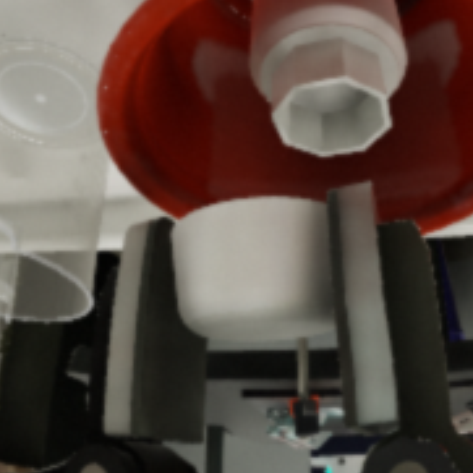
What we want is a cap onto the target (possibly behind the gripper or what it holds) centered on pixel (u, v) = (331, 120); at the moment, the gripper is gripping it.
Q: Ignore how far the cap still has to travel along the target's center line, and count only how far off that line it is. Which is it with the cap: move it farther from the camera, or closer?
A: Move it farther from the camera, 4 mm.
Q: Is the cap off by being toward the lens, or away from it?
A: Toward the lens, 4 mm.
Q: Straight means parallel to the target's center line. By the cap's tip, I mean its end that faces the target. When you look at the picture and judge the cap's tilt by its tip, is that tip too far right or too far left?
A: The tip is too far left.
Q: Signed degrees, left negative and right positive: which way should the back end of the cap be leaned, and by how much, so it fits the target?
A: -4°
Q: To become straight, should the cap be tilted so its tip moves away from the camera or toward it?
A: It should be tilted so its tip moves away from the camera.
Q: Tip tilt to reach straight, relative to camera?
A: 8° away from the camera.
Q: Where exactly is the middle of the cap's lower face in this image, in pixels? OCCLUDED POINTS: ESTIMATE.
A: (262, 235)
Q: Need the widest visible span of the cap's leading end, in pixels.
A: 182
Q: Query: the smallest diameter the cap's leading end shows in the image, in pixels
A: 65
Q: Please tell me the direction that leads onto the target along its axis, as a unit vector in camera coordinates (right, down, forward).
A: [0.00, -0.87, 0.49]
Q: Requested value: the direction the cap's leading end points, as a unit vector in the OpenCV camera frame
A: [-0.07, -0.93, 0.37]
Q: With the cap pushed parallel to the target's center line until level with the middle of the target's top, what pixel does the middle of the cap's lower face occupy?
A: (266, 110)
